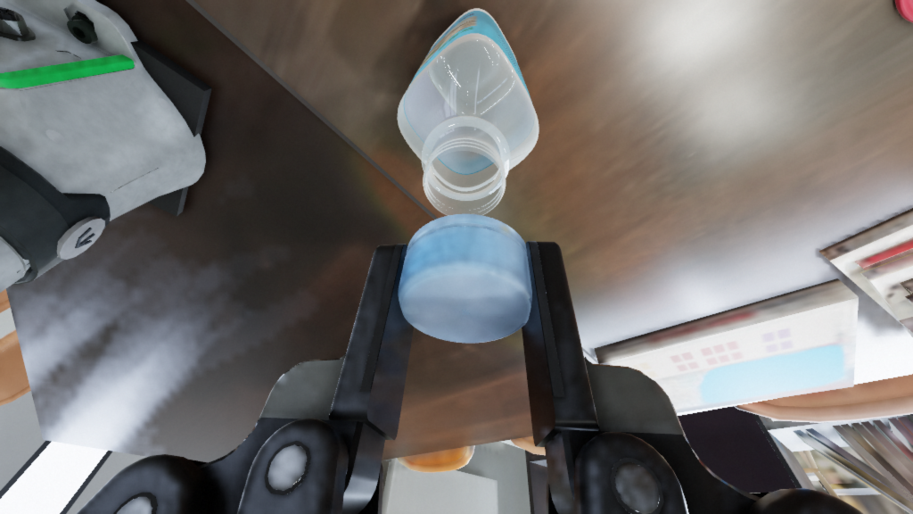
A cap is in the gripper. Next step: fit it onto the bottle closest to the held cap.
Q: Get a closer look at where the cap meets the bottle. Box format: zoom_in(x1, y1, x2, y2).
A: zoom_in(300, 110, 560, 370)
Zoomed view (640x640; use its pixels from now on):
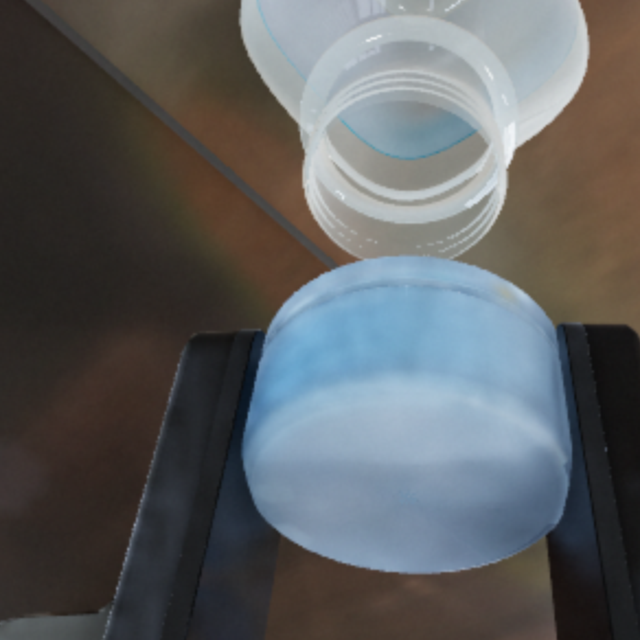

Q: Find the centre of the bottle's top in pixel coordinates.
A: (403, 190)

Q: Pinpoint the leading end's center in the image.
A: (412, 370)

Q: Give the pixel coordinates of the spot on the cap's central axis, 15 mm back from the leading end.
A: (405, 491)

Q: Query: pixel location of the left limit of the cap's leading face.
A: (265, 361)

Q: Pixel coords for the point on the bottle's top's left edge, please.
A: (302, 184)

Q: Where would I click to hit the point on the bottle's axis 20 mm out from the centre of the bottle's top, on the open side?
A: (396, 287)

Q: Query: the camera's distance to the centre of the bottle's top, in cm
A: 9.7 cm

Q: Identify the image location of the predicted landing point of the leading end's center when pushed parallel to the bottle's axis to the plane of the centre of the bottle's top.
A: (419, 208)

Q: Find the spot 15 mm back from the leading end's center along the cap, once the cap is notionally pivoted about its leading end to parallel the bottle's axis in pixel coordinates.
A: (406, 490)

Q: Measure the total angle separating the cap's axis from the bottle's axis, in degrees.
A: 1°
